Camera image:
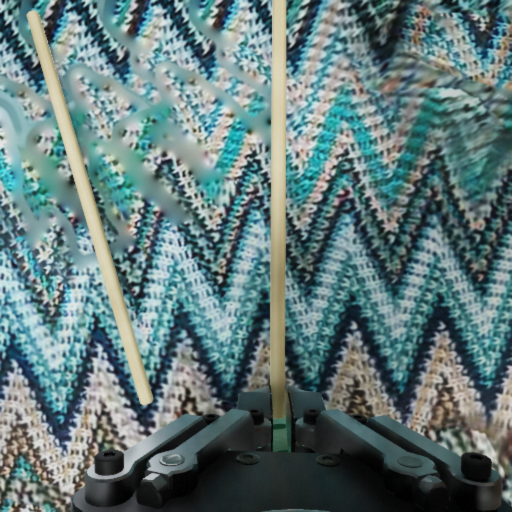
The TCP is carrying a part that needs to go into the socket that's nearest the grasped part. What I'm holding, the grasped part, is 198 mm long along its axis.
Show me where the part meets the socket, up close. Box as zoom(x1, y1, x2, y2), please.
zoom(220, 340, 360, 480)
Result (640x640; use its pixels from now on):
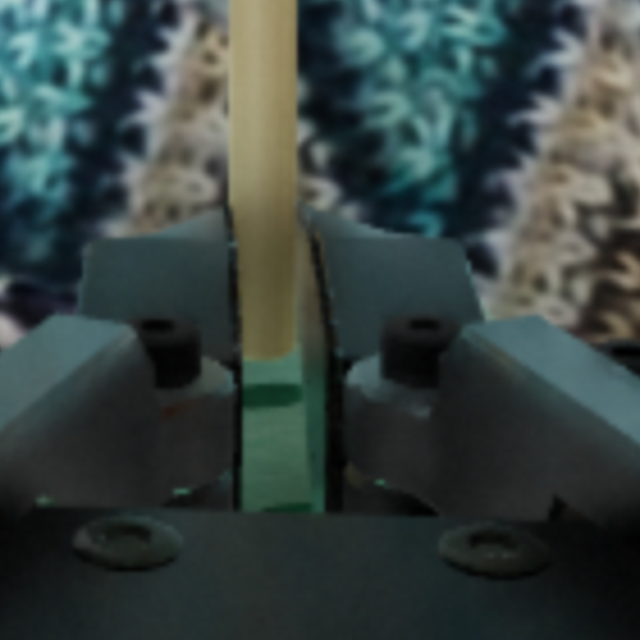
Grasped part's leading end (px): [261, 356]
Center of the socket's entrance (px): [266, 395]
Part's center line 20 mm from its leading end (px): [262, 134]
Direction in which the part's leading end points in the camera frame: [-0.01, 1.00, -0.06]
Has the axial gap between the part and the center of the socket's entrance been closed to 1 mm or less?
No
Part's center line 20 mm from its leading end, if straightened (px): [244, 137]
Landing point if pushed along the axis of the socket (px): [265, 407]
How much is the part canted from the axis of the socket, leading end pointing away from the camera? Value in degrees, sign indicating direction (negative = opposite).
-3
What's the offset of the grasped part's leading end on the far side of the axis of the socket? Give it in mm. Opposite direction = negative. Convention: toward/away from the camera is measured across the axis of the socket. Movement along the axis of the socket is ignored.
-3.2
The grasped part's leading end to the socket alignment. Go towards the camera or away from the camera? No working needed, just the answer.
Away
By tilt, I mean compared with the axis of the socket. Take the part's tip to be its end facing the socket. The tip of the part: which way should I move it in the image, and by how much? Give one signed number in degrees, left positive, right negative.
-5°
